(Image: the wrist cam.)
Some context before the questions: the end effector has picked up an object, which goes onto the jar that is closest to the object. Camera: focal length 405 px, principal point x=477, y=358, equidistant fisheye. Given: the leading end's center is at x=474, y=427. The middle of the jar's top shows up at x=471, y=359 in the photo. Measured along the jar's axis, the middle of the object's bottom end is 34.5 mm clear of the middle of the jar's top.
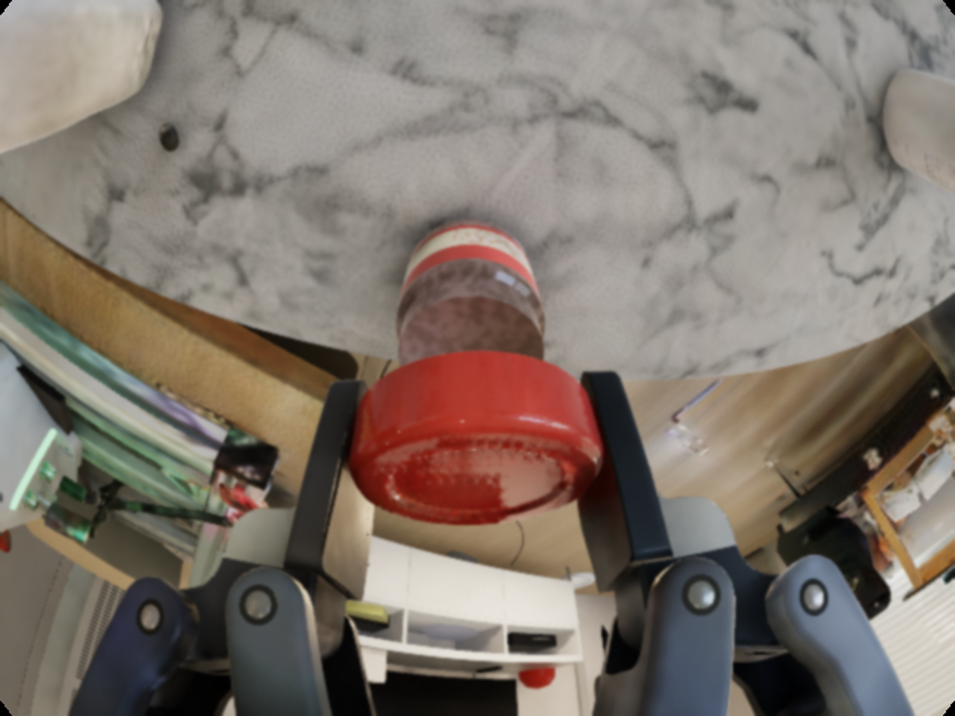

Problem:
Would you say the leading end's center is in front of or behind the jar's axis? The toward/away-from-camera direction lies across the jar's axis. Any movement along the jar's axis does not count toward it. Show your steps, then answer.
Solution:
Leading end at x=474, y=427, jar at x=471, y=359
Gap along the axis ≈ 34.5 mm
Pushed straight on, it lands at x=472, y=323
Its miss has a component of 36.2 px toward the viewer
Scale that way ≈ 3.06 px/mm
Offset = 36.2 / 3.06 = 11.8 mm
=> In front

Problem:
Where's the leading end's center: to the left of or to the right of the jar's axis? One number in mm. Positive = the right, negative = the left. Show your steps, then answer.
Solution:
Leading end at x=474, y=427, jar at x=471, y=359
Gap along the axis ≈ 34.5 mm
Pushed straight on, it lands at x=472, y=323
Its miss has a component of 1.5 px to the right
Scale that way ≈ 3.83 px/mm
Offset = 1.5 / 3.83 = 0.4 mm
=> 0.4

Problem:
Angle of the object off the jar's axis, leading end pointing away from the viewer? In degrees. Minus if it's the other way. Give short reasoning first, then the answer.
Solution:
If it were straight, the object would be seen about 49° from end-on
It's seen about 59° from end-on
Its tail end leans 59 - 49 = 10° away from the viewer, so its leading end points toward the viewer
=> -10
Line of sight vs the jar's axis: 39 degrees
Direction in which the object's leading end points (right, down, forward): [-0.04, -0.76, 0.65]
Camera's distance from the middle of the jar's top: 10.9 cm
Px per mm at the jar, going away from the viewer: 2.9
